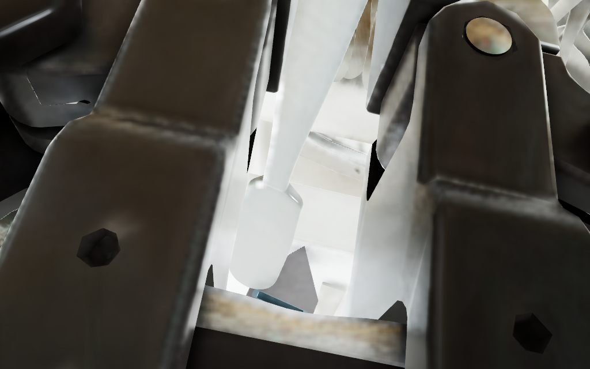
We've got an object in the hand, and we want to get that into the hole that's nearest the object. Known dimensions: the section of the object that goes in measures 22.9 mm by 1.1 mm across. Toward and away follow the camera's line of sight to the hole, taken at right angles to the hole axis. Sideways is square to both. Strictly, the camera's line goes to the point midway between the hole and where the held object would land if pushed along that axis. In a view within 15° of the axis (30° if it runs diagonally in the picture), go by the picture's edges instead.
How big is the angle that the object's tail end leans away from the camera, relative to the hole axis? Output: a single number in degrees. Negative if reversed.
0.7
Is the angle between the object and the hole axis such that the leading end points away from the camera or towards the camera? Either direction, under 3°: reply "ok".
ok
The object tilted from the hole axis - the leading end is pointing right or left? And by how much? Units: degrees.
0.3° left
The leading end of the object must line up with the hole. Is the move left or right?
right
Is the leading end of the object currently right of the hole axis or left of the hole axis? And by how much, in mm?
18 mm left
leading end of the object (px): (247, 286)
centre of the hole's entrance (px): (280, 304)
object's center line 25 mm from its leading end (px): (253, 268)
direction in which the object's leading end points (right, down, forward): [-0.18, 0.49, 0.85]
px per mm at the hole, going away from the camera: 1.9
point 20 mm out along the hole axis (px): (286, 292)
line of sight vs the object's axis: 19.0°
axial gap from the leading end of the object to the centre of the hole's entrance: 19 mm
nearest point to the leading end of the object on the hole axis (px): (285, 293)
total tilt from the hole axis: 0.7°
